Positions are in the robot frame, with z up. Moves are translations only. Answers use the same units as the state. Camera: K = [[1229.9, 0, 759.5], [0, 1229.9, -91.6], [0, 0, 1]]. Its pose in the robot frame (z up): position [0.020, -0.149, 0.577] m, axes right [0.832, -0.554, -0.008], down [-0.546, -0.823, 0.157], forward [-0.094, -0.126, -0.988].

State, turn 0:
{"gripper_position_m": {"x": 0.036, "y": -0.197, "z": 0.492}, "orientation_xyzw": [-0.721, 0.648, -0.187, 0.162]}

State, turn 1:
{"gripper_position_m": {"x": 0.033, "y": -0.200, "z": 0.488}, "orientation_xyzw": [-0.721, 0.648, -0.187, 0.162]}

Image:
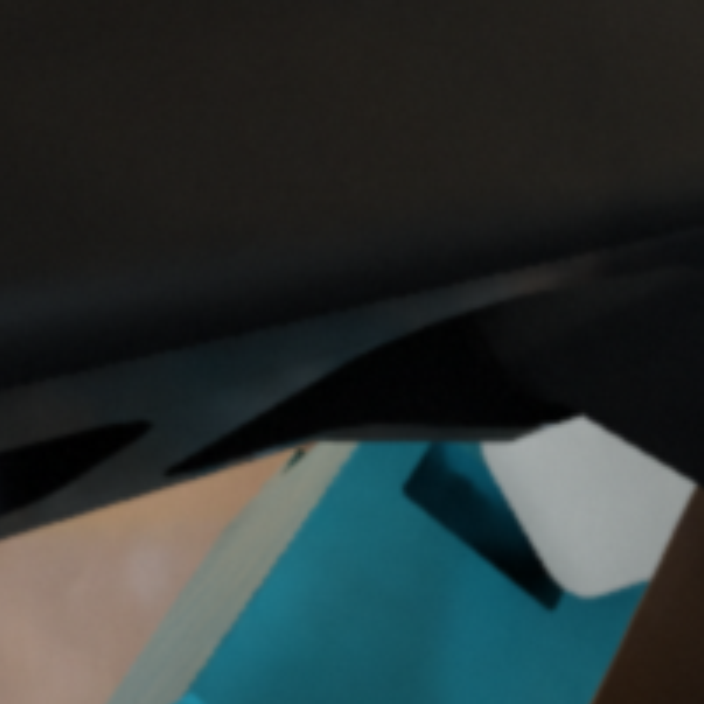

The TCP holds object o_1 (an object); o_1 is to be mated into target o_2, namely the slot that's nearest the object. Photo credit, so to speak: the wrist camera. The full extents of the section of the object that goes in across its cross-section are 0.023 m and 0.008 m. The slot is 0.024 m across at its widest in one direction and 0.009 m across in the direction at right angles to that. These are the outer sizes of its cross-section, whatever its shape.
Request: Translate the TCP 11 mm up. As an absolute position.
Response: {"x": 0.033, "y": -0.200, "z": 0.499}
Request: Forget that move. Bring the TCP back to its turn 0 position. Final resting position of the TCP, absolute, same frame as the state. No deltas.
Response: {"x": 0.036, "y": -0.197, "z": 0.492}
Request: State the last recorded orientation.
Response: [-0.721, 0.648, -0.187, 0.162]
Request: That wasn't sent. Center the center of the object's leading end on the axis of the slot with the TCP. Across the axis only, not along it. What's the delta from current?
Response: {"x": 0.000, "y": 0.000, "z": 0.000}
